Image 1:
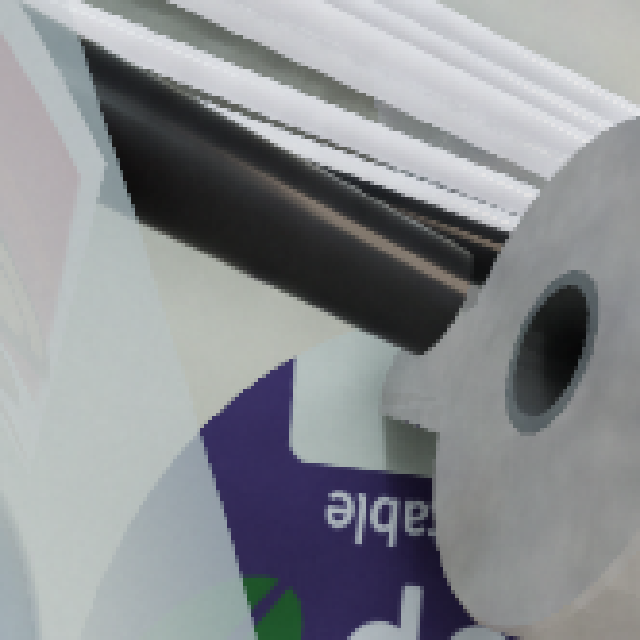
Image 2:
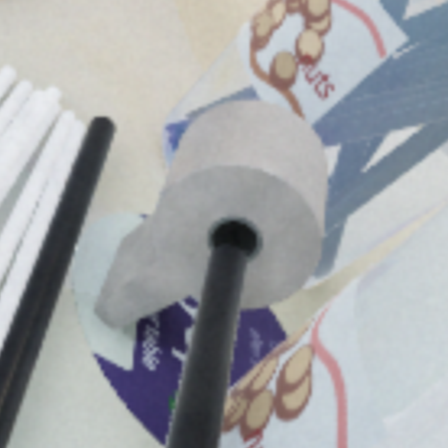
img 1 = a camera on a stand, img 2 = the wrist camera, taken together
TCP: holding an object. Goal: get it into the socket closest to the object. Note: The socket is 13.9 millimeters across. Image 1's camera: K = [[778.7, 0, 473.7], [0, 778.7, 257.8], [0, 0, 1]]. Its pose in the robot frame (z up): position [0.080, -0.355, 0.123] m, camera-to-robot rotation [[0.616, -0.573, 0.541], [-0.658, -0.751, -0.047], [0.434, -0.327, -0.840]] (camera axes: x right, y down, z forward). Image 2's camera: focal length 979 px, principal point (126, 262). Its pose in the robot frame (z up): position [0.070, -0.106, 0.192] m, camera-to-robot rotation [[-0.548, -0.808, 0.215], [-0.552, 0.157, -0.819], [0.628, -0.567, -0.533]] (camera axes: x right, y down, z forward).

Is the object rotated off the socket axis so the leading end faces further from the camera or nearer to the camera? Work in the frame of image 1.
Further

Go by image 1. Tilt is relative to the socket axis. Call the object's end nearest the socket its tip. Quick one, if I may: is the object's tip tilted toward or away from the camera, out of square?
Away

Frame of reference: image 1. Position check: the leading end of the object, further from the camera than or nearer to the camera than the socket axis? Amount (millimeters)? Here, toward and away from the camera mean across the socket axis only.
Further, 0.5 mm

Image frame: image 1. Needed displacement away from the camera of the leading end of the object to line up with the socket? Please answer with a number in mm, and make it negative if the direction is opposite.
-0.5

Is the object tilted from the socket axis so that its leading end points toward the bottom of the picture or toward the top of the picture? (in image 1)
Down
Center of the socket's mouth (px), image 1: (548, 349)
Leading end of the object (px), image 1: (438, 301)
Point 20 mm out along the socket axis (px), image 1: (366, 279)
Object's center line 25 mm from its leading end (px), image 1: (194, 174)
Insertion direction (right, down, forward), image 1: [0.88, 0.37, 0.31]
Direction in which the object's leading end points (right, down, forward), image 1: [0.81, 0.45, 0.38]
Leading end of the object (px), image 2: (227, 261)
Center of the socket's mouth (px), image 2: (234, 240)
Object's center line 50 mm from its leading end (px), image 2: (211, 347)
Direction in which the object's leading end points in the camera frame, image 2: [0.17, -0.43, 0.88]
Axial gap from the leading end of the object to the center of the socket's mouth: 12.6 mm
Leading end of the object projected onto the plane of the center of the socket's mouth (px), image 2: (232, 239)
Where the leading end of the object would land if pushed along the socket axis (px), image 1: (548, 344)

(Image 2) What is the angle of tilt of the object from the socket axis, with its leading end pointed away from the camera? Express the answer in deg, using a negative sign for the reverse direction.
7

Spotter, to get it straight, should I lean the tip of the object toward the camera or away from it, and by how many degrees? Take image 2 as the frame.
Toward the camera, 7°
